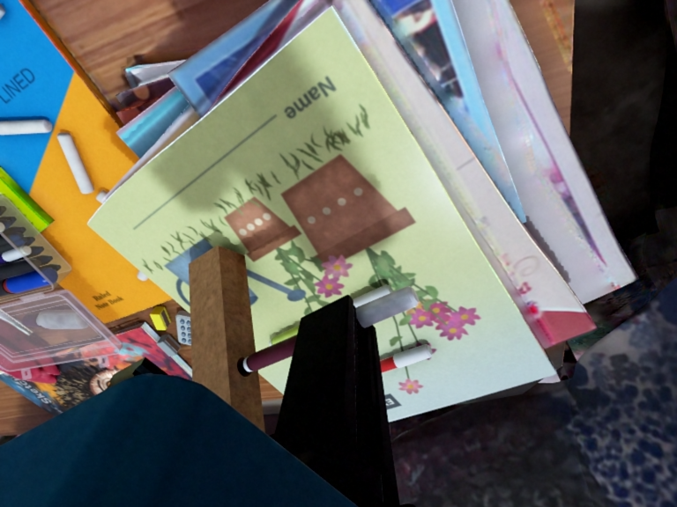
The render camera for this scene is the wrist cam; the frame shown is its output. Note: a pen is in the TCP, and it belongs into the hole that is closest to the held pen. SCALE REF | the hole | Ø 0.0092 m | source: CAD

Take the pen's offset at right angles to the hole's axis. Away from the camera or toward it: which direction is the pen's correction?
Away from the camera.
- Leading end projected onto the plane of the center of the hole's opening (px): (242, 367)
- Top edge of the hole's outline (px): (241, 357)
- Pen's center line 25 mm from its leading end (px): (288, 347)
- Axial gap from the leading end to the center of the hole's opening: 2.5 mm
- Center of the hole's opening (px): (244, 366)

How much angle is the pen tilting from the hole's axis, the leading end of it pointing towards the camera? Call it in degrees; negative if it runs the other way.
4

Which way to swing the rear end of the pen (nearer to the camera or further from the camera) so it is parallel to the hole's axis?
Nearer
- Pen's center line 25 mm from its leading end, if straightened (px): (286, 348)
